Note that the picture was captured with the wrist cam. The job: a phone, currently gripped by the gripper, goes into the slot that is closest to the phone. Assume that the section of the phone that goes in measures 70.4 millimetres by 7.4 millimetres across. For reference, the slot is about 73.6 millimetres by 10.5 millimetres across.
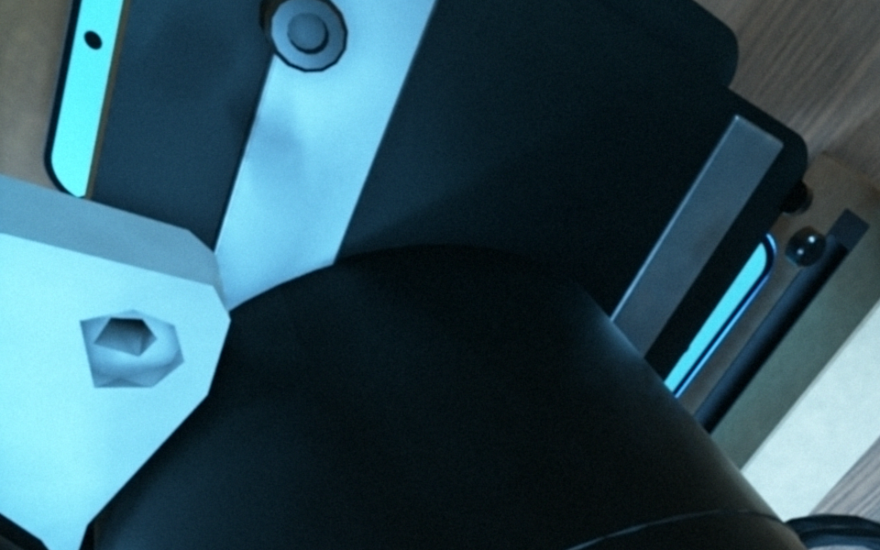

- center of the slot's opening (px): (736, 379)
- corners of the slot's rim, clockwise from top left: (829, 233), (849, 250), (655, 505), (649, 477)
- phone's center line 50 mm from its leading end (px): (518, 263)
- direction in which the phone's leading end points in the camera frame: [0.86, 0.45, 0.22]
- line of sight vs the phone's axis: 68°
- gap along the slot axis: 3.8 mm
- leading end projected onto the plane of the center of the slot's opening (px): (710, 368)
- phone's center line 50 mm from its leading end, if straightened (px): (513, 275)
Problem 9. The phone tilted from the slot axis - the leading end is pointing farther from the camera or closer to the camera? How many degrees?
closer, 3°
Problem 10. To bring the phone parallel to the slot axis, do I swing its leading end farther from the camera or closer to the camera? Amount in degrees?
farther, 3°
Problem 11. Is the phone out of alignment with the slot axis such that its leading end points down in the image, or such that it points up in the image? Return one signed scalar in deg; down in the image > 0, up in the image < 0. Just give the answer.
+3
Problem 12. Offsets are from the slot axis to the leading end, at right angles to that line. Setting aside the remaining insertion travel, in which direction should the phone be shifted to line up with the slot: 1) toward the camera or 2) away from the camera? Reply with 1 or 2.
1
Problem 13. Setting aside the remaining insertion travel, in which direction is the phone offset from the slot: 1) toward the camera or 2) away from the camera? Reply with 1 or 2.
2
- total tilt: 5°
